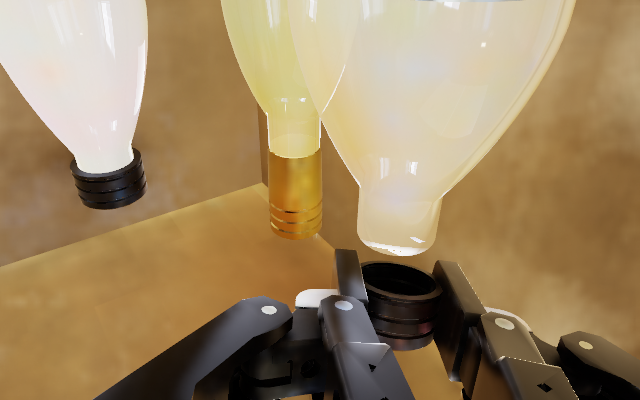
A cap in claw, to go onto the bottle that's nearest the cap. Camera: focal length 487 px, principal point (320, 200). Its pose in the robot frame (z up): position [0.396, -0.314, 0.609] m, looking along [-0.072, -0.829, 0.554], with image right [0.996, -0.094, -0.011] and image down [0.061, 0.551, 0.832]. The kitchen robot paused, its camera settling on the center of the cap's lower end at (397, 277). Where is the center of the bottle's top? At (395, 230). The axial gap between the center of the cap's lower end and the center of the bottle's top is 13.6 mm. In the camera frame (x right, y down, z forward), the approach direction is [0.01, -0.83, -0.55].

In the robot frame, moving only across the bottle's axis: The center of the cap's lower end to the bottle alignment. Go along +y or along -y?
-y

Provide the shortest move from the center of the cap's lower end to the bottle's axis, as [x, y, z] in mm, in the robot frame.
[-1.5, -7.2, 0.0]

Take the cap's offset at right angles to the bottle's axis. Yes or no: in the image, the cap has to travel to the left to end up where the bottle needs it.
Yes

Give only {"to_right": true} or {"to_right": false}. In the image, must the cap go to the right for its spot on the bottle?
{"to_right": false}

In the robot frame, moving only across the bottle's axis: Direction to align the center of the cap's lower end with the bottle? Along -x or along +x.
-x

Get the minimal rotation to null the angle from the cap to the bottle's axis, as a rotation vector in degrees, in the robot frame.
[19, 5, 0]

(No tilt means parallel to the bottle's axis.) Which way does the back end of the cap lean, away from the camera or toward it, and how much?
Toward the camera, 20 degrees.

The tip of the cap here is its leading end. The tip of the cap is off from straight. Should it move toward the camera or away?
toward

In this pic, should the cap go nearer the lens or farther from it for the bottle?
Farther

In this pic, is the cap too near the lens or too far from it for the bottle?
Too near

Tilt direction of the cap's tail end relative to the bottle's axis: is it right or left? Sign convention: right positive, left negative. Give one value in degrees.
-2

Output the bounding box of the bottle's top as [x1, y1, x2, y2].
[357, 208, 434, 255]

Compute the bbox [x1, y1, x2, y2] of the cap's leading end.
[351, 260, 443, 299]

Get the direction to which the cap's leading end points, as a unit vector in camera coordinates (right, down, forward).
[0.12, -0.96, -0.26]

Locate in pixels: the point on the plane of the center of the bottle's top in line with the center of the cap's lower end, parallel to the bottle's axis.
(401, 245)
